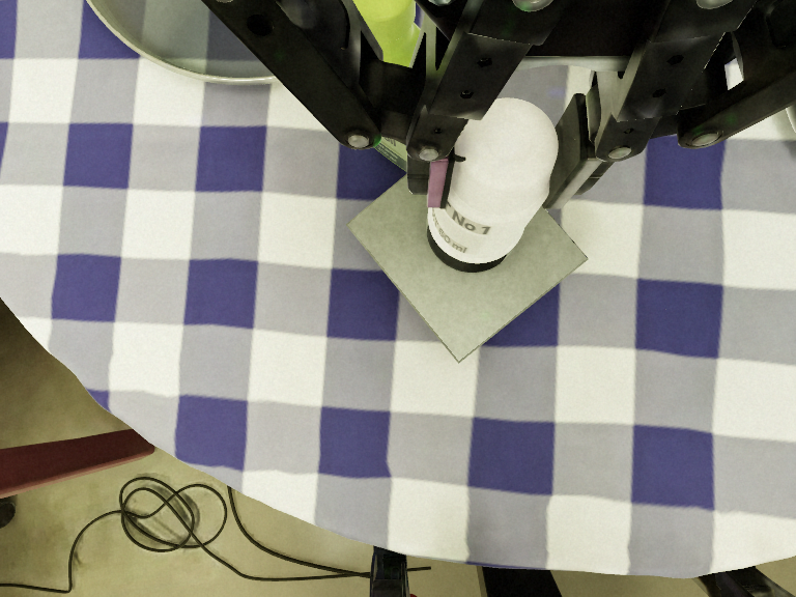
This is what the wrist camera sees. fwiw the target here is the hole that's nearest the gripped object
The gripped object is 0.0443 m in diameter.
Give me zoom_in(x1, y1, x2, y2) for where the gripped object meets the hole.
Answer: zoom_in(360, 80, 570, 290)
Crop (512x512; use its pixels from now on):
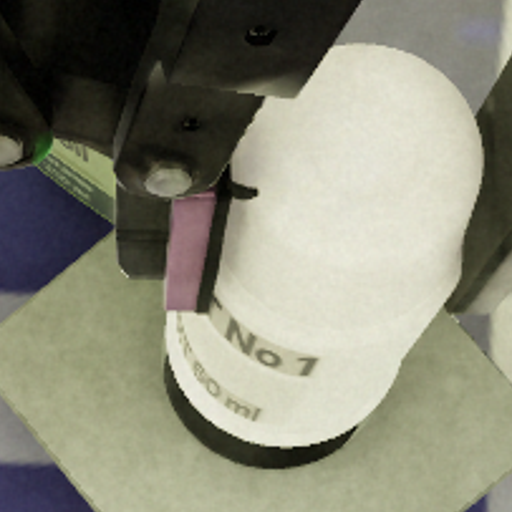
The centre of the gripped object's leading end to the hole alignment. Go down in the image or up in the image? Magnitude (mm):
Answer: down, 1.9 mm
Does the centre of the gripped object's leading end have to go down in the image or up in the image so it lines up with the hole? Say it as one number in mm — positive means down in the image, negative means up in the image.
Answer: +1.9
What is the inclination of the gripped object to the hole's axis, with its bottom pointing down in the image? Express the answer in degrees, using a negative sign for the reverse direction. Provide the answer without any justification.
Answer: +6.4
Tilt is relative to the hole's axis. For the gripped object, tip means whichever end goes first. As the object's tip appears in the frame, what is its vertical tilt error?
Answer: Tip tilted down
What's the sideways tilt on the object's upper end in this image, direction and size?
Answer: Right, 3.2°
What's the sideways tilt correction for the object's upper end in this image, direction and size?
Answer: Left, 3.2°
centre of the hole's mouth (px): (274, 357)
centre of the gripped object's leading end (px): (283, 332)
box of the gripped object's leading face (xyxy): [166, 222, 400, 446]
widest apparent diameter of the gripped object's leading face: 236 px
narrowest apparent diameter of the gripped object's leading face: 224 px
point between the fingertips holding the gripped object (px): (321, 258)
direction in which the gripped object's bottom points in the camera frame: [0.03, 0.15, 0.99]
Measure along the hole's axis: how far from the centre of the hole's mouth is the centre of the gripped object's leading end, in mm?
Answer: Unclear from nearly end-on: roughly 0 to 20 mm. A look from the side would settle it.
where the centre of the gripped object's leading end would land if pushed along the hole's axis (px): (277, 347)
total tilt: 7.1°
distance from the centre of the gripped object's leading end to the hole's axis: 2.0 mm
